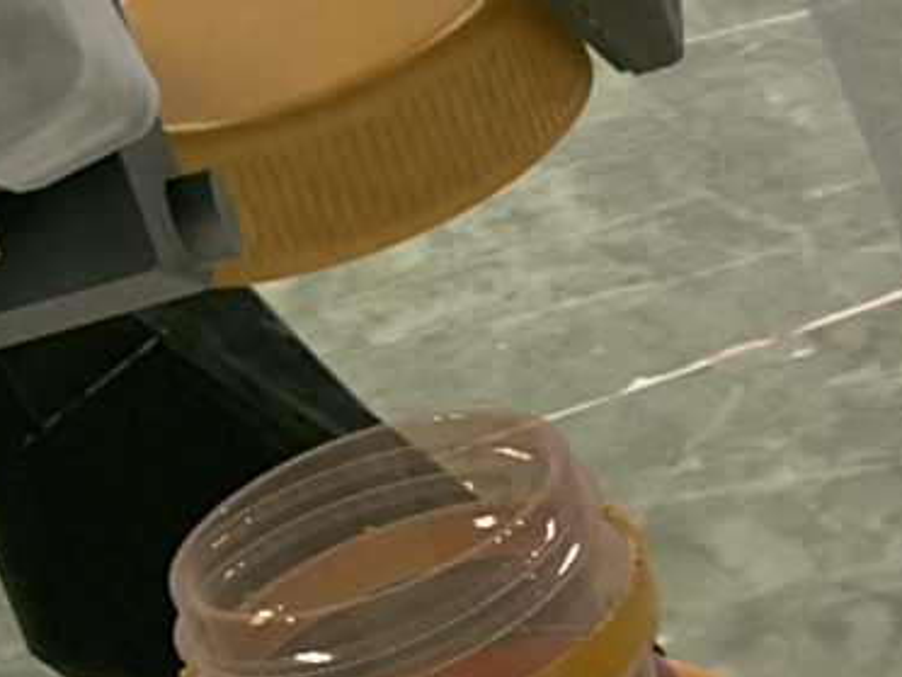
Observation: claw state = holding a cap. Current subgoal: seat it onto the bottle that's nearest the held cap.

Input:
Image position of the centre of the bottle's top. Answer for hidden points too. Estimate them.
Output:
(366, 511)
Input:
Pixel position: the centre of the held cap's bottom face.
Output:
(346, 151)
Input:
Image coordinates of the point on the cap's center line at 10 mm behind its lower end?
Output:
(303, 38)
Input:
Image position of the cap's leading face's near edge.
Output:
(387, 250)
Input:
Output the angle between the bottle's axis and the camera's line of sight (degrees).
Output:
67 deg
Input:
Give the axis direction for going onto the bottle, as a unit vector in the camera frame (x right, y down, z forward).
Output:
[0.34, 0.84, 0.42]
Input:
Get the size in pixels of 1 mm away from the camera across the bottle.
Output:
4.8
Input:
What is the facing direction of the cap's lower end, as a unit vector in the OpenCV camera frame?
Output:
[0.33, 0.81, 0.48]
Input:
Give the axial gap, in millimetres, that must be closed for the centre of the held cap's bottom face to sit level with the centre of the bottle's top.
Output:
29.7 mm
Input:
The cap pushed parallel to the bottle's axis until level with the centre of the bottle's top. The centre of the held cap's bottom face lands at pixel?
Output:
(469, 480)
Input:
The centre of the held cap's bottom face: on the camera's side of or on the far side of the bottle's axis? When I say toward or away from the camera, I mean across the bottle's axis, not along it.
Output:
Camera's side
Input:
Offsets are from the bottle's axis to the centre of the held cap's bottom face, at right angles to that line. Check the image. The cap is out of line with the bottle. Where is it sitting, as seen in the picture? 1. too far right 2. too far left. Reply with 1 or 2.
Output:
1
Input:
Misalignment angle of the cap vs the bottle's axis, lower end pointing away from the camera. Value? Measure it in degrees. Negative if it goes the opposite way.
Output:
4
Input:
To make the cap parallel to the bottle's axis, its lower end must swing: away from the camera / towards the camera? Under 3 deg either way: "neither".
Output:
Towards
